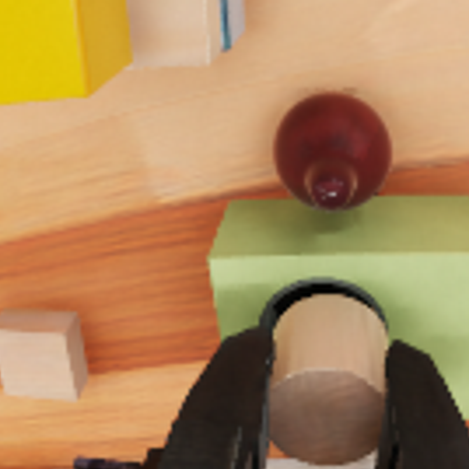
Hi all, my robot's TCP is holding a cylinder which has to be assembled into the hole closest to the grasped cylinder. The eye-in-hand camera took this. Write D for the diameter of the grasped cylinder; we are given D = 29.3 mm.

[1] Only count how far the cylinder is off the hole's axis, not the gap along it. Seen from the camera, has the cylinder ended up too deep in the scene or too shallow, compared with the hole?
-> Too shallow
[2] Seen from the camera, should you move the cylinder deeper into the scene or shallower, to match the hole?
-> Deeper
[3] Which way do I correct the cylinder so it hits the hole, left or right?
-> left
